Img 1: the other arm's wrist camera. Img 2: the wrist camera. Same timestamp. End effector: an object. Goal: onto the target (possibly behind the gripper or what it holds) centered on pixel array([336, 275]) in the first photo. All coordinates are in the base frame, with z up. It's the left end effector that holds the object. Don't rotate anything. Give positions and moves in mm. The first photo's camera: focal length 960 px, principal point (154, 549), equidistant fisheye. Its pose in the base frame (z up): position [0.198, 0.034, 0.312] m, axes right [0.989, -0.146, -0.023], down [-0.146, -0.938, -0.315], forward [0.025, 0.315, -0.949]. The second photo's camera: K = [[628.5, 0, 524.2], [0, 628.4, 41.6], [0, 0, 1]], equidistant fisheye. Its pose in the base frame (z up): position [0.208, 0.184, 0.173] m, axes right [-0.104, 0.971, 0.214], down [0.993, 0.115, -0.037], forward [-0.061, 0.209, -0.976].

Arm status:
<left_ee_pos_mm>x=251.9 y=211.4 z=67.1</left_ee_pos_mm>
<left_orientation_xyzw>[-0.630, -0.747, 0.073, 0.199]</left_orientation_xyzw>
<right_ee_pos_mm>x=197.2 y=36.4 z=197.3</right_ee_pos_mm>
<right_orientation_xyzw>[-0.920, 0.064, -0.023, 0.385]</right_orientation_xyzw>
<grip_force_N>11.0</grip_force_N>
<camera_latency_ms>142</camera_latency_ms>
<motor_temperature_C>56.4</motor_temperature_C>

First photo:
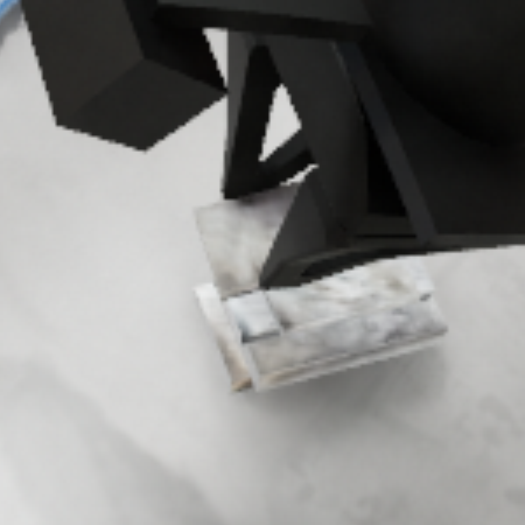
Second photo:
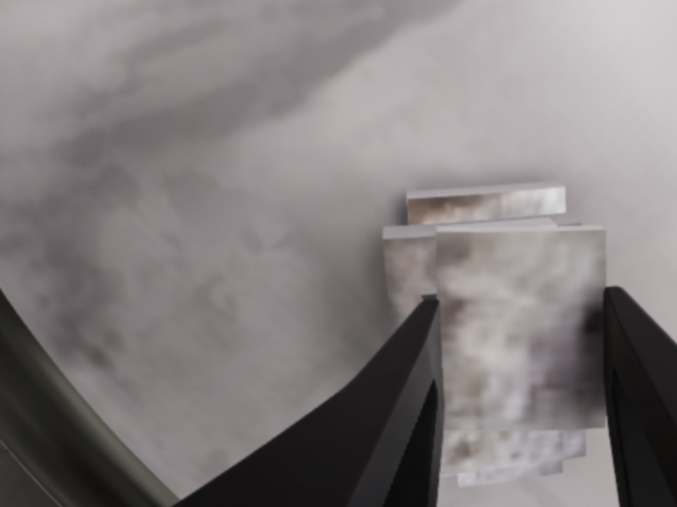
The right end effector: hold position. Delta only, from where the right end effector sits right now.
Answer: x=0.0 y=0.0 z=0.0
